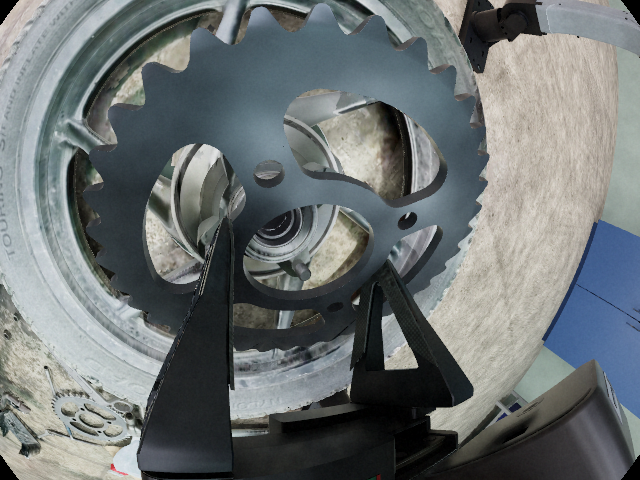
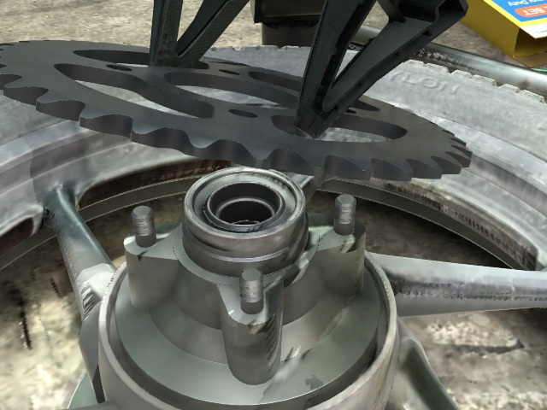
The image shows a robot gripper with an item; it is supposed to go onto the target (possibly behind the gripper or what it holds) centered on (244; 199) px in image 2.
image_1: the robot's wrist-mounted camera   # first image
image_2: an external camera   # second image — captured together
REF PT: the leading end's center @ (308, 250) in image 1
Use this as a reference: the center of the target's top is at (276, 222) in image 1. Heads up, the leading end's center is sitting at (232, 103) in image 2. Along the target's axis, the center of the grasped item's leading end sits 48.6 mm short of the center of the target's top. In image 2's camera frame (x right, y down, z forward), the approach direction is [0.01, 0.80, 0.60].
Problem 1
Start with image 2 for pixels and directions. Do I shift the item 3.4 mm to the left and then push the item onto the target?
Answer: Not yet. That move goes the wrong way. Tilt the item's tail end 13° to the left and 18° toward the viewer, pivoting on its leading end. Shift the item 3.4 mm to the right. Then slide it straight on.
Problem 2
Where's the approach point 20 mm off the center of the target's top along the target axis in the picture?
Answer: (243, 162)
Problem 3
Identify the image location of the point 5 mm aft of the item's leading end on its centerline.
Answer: (234, 91)
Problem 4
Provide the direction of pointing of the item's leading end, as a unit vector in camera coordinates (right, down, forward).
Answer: [-0.20, 0.93, 0.31]
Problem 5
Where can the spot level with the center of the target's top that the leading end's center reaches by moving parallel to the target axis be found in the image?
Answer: (237, 199)
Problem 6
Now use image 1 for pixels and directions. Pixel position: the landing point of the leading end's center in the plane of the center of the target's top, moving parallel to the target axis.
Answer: (281, 220)
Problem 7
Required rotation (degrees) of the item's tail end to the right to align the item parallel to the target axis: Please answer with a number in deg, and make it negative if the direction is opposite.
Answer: +6
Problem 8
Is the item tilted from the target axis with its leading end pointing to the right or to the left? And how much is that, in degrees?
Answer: Right, 6°
